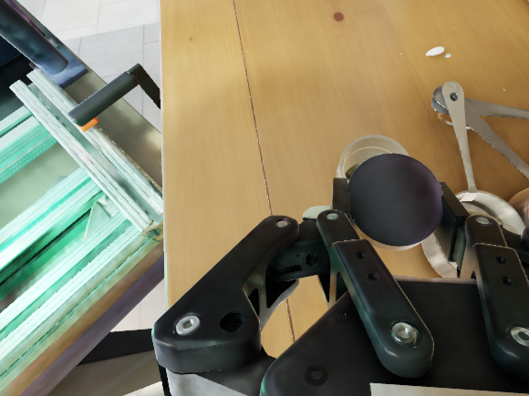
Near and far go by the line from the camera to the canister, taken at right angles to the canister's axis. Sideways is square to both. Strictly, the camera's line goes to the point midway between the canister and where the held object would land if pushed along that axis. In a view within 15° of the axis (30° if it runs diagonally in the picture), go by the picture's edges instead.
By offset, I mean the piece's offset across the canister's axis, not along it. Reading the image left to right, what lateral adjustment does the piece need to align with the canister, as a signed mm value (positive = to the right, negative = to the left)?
-13 mm

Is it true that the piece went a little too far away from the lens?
No

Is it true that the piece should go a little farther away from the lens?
Yes
